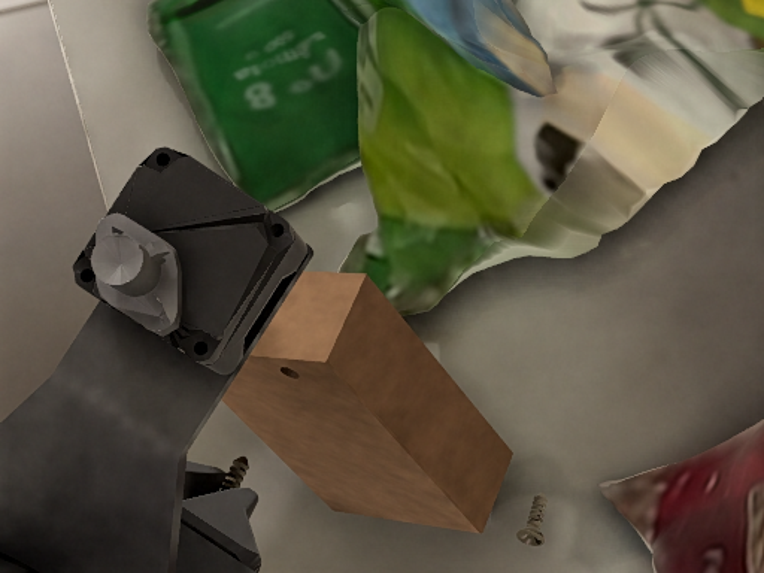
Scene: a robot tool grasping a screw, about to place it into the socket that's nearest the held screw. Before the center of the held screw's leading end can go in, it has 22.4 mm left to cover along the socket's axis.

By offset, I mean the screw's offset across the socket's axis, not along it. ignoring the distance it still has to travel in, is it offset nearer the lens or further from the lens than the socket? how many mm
further from the lens, 3.8 mm
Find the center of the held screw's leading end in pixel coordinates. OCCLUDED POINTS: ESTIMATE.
[244, 457]
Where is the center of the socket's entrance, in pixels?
[289, 372]
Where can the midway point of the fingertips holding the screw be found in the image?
[226, 503]
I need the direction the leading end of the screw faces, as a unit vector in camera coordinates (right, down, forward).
[0.38, -0.84, 0.39]
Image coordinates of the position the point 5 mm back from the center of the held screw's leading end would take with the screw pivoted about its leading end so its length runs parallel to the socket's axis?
[235, 476]
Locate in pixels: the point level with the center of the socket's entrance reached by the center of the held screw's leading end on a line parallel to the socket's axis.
[282, 376]
